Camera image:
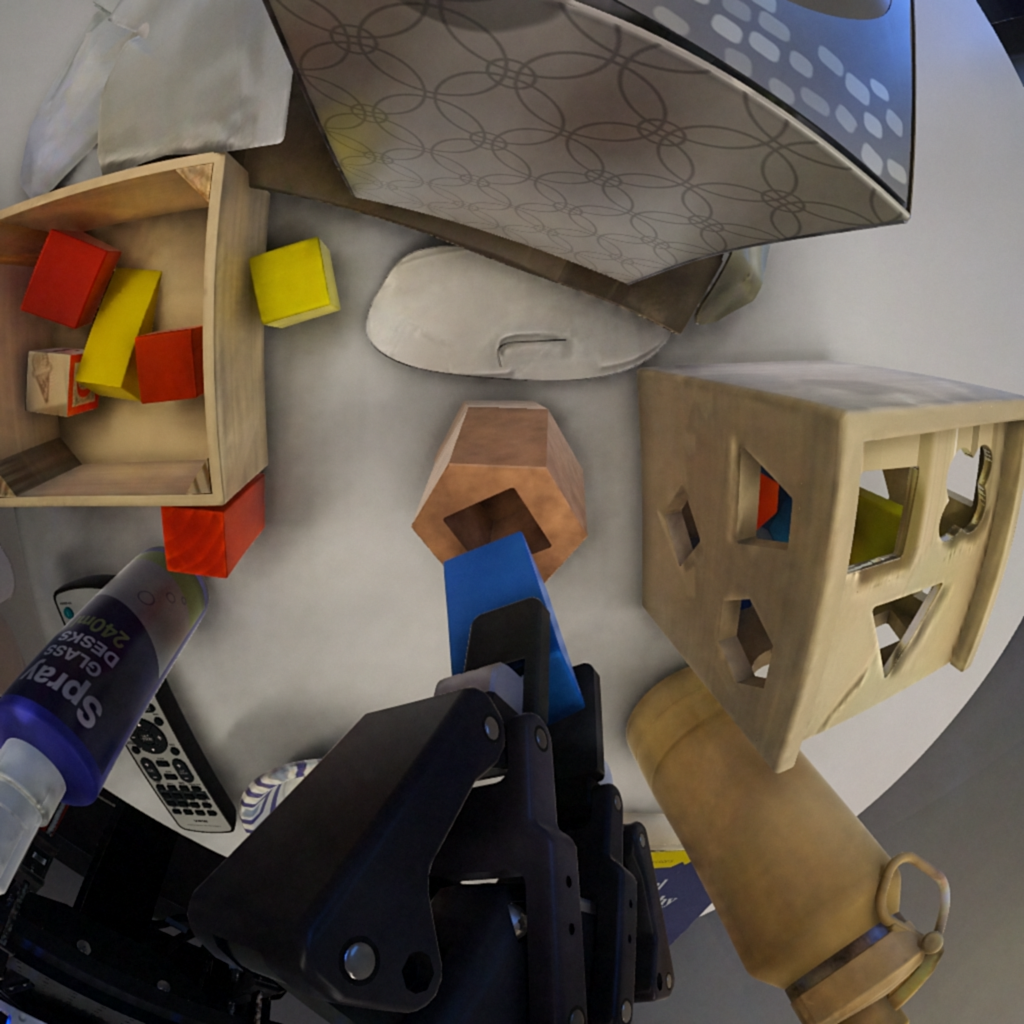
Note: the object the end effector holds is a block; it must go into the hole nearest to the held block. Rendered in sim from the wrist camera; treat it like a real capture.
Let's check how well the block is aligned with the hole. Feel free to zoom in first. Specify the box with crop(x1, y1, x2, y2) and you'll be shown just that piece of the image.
crop(370, 420, 710, 760)
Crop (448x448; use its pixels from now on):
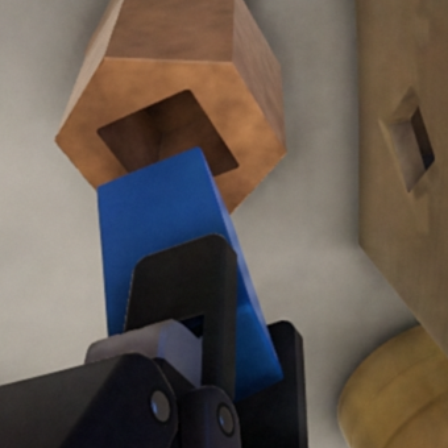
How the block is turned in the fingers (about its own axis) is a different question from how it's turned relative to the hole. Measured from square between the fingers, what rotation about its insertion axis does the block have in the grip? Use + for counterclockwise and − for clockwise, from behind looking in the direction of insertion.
-10°
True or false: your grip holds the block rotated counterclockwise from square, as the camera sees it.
False
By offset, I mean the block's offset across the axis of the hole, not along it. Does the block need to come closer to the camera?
Yes.
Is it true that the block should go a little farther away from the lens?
No
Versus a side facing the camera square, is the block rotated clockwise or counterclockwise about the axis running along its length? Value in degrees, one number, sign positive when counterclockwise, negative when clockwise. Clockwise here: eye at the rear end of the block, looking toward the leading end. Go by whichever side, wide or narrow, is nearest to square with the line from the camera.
12
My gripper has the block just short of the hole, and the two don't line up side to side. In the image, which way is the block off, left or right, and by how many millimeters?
Right, 1.8 mm
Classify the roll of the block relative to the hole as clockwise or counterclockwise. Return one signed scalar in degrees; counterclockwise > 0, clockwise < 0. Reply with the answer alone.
-10
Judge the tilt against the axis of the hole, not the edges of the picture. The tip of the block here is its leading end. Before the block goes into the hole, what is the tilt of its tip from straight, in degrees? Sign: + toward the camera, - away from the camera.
-9°
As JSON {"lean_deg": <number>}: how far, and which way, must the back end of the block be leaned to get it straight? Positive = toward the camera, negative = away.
{"lean_deg": -9}
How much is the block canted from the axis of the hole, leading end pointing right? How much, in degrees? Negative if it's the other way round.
-11
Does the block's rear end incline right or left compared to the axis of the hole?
Right
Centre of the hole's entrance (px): (168, 148)
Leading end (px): (166, 205)
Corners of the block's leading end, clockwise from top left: (94, 185), (199, 144), (233, 224), (137, 260)
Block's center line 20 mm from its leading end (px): (175, 252)
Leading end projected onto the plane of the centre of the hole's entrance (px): (171, 168)
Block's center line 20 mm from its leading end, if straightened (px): (158, 259)
